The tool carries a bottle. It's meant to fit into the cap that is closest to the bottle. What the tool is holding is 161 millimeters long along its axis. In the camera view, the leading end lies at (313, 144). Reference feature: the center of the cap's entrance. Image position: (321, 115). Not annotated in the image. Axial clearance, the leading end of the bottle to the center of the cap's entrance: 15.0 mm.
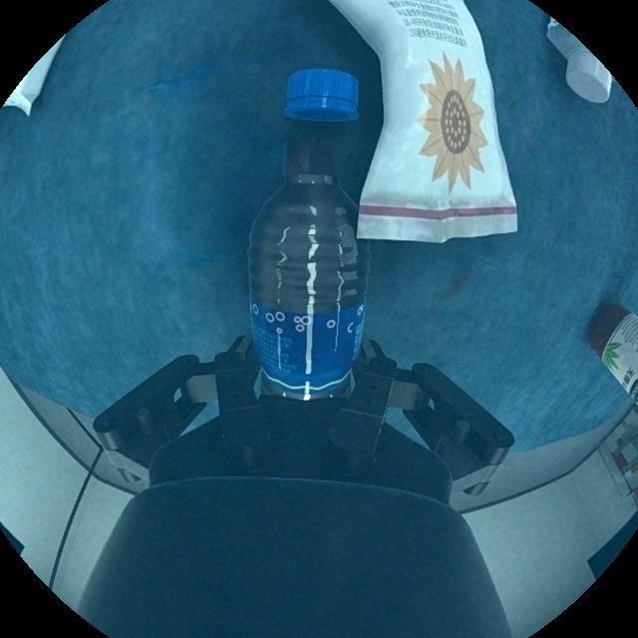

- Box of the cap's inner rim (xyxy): [292, 109, 349, 120]
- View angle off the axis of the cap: 78 deg
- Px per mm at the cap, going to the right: 2.3
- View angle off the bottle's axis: 78 deg
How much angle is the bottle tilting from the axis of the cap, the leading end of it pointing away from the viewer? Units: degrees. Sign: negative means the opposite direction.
7
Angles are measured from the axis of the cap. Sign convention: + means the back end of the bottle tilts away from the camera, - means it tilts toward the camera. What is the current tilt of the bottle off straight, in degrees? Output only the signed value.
-7
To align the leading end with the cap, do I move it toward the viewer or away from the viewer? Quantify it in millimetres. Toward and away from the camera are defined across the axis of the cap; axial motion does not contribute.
Unclear from this view: somewhere between 1.0 mm toward and 9.0 mm away. A closer look or another angle would help.
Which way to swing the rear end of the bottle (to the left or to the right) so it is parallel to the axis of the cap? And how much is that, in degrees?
1 deg left
